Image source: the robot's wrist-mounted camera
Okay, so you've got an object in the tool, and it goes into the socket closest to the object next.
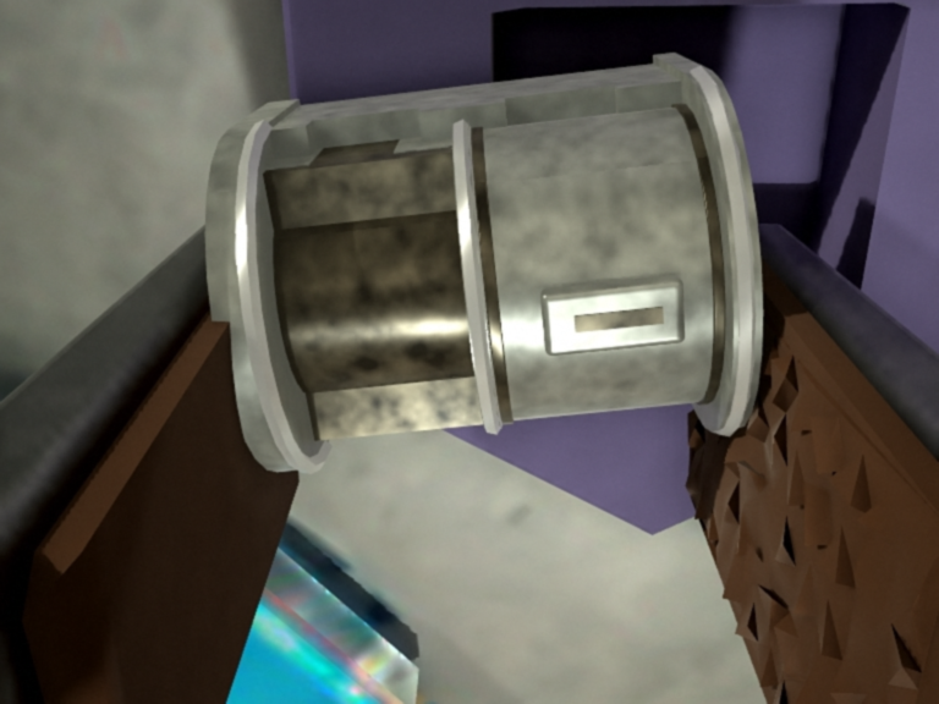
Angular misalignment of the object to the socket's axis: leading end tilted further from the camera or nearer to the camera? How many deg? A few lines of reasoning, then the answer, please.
Leading end at (485, 229)
20 mm back along its center line: (486, 297)
If it were straight, that would be at (480, 313)
The difference has a component of 14.6 px nearer to the camera
At about 12.21 px/mm, that's 14.6 / 12.21 = 1.2 mm
Its back end leans asin(1.2 / 20) = 3° that way, so its leading end points further from the camera
Answer: further, 3°
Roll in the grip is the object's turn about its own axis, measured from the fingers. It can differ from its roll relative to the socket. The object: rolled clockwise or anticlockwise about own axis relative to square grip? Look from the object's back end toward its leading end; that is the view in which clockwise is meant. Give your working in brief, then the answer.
Across its leading end, its midline runs from (295, 250) to (680, 208)
Square in the fingers, that would run from (292, 226) to (679, 232)
So it's rolled about 7° anticlockwise
Answer: anticlockwise
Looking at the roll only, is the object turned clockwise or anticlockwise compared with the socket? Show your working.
Across its leading end, its midline runs from (295, 250) to (680, 208)
Matched to the socket, that would run from (292, 230) to (680, 228)
So it's rolled about 6° anticlockwise
Answer: anticlockwise
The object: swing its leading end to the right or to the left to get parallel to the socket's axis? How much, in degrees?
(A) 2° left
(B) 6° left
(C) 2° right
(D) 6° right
C
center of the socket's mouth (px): (685, 168)
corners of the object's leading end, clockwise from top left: (267, 100), (674, 52), (685, 346), (320, 383)
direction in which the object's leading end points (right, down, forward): [0.01, -0.37, 0.93]
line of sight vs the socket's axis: 18°
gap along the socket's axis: 5.1 mm
